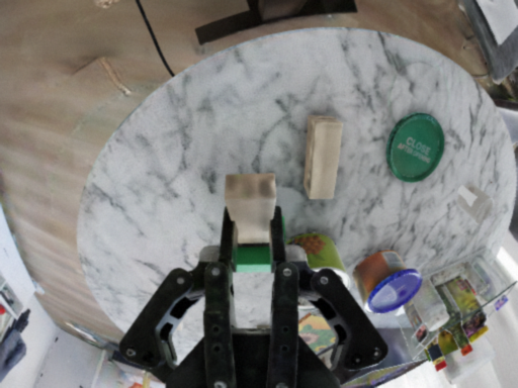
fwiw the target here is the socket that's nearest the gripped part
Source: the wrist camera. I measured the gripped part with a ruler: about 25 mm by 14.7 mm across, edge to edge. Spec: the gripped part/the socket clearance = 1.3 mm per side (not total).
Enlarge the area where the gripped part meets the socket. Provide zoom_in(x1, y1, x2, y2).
zoom_in(210, 160, 320, 270)
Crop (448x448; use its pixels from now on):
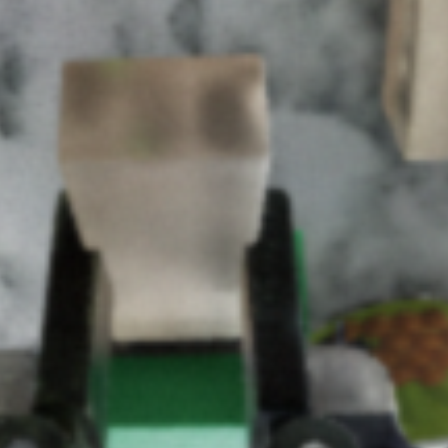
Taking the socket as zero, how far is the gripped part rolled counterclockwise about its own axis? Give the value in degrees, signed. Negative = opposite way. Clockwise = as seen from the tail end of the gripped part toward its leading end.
+1
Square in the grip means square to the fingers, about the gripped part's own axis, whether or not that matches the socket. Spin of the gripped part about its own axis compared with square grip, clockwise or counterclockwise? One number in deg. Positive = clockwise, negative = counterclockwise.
-1
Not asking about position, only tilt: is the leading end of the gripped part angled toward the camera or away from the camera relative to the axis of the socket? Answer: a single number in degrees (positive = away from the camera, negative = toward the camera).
-3
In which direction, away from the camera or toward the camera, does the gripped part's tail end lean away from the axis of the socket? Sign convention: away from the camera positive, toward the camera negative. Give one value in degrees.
+3
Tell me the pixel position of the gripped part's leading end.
(176, 304)
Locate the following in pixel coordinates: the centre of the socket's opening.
(188, 304)
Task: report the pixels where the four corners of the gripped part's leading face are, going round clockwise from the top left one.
(112, 270), (239, 267), (243, 338), (112, 342)
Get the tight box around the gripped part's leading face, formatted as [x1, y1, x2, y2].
[112, 267, 243, 342]
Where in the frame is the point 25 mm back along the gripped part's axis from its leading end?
(173, 258)
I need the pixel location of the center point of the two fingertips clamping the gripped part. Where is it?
(172, 219)
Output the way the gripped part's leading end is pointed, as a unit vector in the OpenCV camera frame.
[0.00, 0.48, 0.88]
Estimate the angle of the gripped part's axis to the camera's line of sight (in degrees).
18°
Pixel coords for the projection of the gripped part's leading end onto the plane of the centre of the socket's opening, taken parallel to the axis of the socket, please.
(177, 305)
